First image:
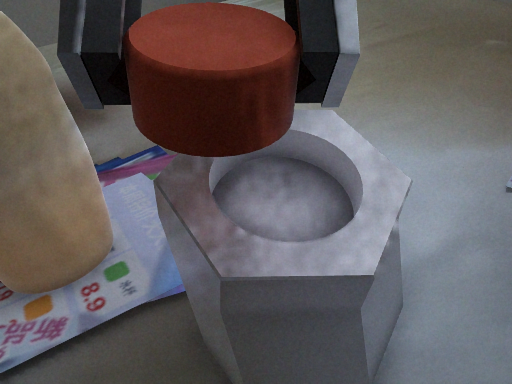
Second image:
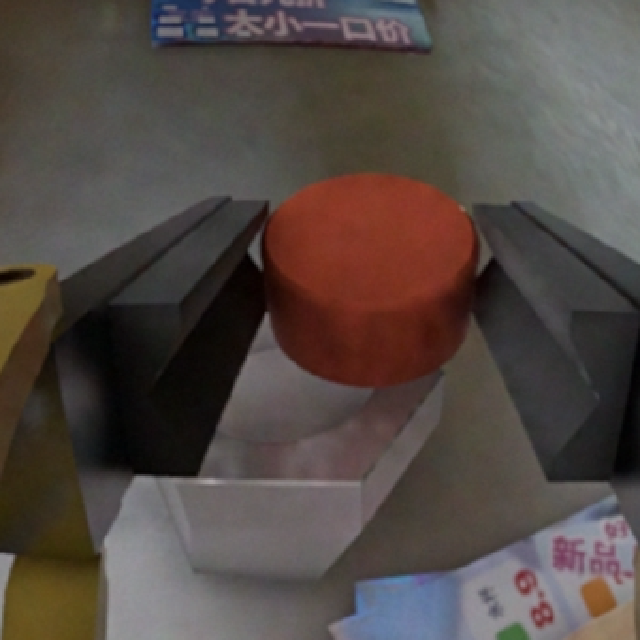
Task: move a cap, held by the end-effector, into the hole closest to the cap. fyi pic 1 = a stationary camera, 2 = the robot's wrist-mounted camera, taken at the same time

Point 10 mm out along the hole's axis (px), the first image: [290, 153]
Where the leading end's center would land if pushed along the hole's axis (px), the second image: [369, 384]
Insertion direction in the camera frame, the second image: [0.00, 0.70, 0.71]
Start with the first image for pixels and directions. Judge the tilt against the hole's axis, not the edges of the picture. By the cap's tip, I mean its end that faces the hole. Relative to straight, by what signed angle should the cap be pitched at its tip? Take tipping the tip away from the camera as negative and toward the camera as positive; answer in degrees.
-7°
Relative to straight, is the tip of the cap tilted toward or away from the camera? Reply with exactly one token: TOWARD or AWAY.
TOWARD
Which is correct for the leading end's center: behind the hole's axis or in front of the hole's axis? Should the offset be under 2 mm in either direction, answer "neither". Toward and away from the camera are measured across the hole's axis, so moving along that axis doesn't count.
Behind
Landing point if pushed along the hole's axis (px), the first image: [214, 167]
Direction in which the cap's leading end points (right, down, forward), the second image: [0.00, 0.61, 0.79]
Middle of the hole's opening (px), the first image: [286, 179]
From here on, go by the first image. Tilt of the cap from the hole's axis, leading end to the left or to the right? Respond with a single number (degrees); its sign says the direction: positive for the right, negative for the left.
1
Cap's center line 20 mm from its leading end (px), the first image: [213, 32]
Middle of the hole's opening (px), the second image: [281, 370]
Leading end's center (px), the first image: [214, 109]
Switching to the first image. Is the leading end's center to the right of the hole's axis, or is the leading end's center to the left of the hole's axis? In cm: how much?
Left, 2.0 cm
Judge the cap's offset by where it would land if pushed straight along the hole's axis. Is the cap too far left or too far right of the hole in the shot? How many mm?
Left, 20 mm
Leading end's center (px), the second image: [369, 309]
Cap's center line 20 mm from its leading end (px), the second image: [369, 230]
